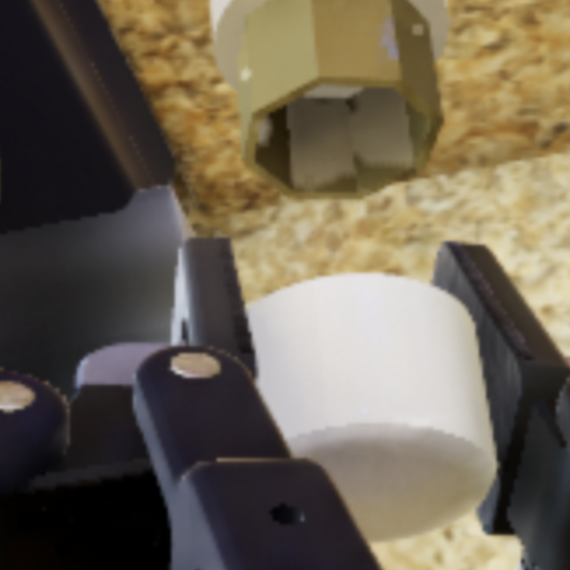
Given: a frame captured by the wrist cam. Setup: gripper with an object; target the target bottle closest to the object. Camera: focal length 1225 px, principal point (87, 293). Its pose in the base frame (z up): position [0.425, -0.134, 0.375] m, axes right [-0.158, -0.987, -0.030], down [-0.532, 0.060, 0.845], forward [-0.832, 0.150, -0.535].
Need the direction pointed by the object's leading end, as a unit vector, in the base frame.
[-0.07, 0.01, -1.00]

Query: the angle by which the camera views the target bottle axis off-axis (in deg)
51.2°

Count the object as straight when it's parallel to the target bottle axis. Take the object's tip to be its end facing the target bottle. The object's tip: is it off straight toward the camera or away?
Away, by 3.9°.

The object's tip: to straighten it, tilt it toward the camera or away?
Toward, by 3.9°.

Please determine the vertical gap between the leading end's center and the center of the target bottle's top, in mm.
22.8 mm

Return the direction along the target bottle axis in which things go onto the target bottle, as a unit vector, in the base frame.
[0.00, 0.00, -1.00]

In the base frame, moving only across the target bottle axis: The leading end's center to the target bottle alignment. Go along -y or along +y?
-y

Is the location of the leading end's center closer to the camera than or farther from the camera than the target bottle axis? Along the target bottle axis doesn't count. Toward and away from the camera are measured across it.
farther

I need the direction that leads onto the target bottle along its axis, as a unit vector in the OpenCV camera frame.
[0.03, -0.84, 0.53]

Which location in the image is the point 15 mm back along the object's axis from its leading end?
(358, 455)

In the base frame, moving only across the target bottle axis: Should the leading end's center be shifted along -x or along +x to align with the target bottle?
+x

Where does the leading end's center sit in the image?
(346, 348)

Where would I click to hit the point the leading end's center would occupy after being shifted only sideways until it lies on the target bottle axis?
(356, 296)

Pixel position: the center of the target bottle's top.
(340, 142)

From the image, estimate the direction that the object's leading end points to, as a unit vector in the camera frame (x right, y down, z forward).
[0.03, -0.80, 0.59]

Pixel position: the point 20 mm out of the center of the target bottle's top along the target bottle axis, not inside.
(354, 276)

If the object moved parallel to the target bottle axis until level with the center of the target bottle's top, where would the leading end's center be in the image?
(332, 201)

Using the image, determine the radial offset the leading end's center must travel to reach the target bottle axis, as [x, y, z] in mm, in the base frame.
[12.2, -0.8, 0.0]
